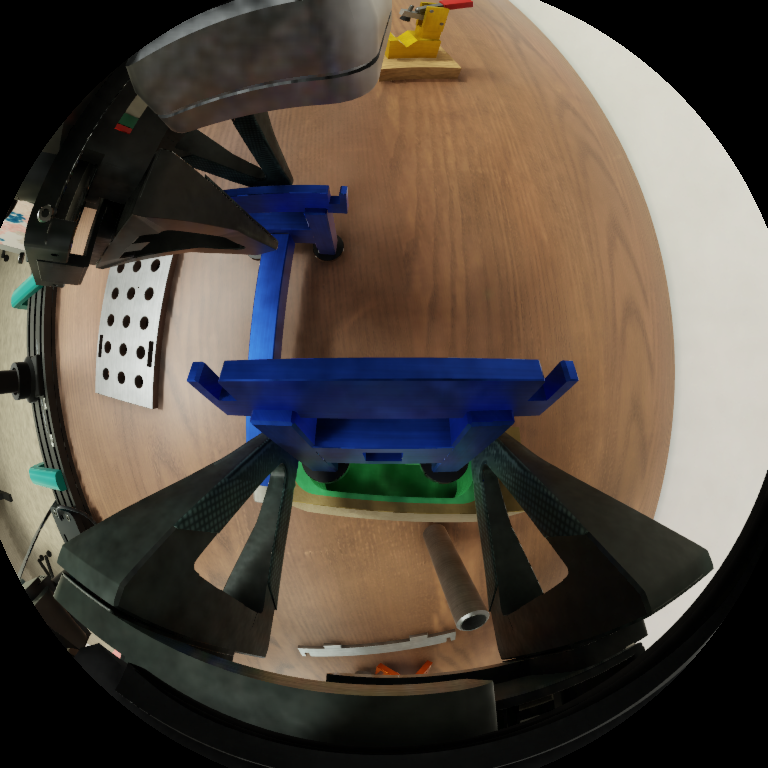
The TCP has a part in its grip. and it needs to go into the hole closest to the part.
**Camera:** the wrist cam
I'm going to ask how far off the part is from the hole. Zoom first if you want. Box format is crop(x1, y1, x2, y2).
crop(270, 250, 580, 560)
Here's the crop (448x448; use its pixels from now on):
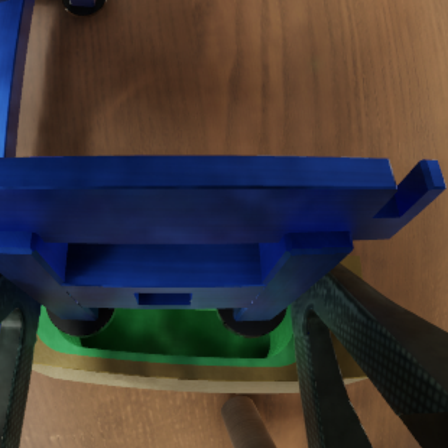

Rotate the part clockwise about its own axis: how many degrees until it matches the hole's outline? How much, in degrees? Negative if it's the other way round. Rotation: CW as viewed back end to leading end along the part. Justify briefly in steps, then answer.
Across its leading end, its midline runs from (48, 301) to (284, 302)
Matched to the hole, that would run from (49, 294) to (284, 309)
So it's rolled about 4° counterclockwise
So: 4

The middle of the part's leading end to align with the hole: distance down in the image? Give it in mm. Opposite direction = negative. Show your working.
Leading end at (166, 304), hole at (173, 316)
Gap along the axis ≈ 3.8 mm
Pushed straight in, it lands at (166, 308)
Its miss has a component of 8.1 px up in the image
Scale that way ≈ 3.05 px/mm
Offset = 8.1 / 3.05 = 2.7 mm
So: 2.7

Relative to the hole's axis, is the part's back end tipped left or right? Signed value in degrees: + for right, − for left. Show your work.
Leading end at (166, 304)
50 mm back along its center line: (162, 250)
If it were straight, that would be at (158, 235)
The difference has a component of 3.4 px right
At about 5.17 px/mm, that's 3.4 / 5.17 = 0.7 mm
Its back end leans asin(0.7 / 50) = 1° that way, so its leading end points left
So: 1

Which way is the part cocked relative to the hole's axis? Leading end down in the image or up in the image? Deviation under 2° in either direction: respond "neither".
Up
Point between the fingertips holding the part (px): (163, 272)
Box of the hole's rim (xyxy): [54, 273, 294, 358]
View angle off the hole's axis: 14°
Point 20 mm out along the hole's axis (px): (172, 298)
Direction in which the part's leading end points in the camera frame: [0.02, 0.46, 0.89]
